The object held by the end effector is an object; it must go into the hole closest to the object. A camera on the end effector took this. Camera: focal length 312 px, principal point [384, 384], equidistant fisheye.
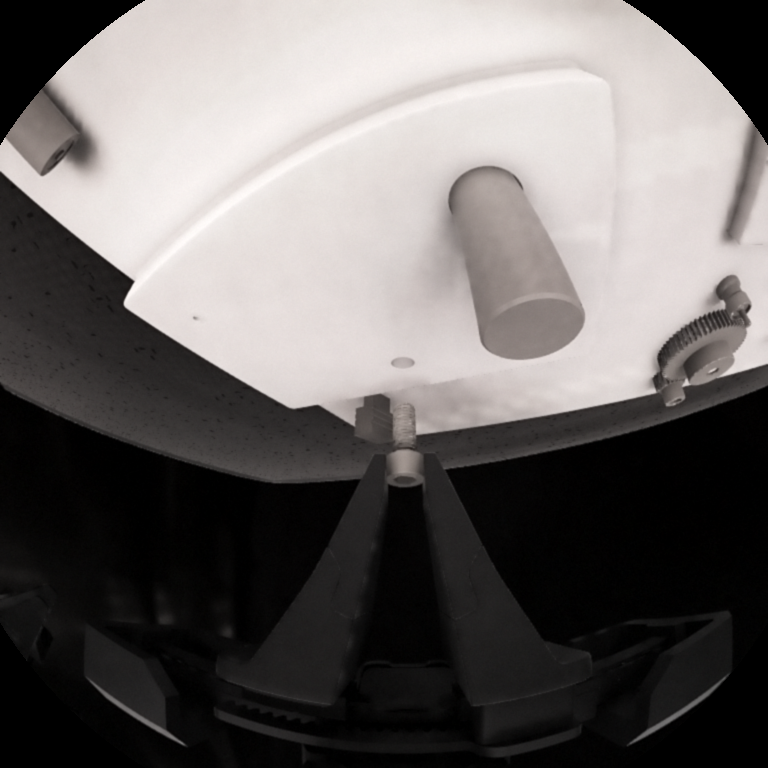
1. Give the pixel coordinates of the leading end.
[404, 408]

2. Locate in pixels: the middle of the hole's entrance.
[402, 363]

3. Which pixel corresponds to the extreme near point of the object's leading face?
[403, 402]

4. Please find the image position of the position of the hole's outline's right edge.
[414, 363]

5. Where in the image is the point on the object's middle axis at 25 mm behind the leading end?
[404, 471]

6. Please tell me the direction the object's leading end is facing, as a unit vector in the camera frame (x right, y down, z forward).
[0.02, -0.77, 0.64]

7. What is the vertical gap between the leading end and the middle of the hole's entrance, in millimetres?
18 mm

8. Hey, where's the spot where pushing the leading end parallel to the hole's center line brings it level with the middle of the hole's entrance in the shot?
[403, 366]

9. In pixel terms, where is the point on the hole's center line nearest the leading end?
[403, 406]

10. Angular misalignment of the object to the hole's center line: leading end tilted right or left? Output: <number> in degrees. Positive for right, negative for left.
0

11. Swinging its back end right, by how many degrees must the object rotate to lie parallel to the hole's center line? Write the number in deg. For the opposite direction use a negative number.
0

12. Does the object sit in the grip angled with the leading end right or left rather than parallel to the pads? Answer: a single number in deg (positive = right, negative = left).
0

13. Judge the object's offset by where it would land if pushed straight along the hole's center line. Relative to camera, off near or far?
Far

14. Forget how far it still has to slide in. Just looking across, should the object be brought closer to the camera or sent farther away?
closer

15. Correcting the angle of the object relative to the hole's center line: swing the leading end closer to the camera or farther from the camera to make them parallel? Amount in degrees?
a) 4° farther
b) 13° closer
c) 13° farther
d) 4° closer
b

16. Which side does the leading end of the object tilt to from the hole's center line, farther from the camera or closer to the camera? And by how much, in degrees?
farther, 13°
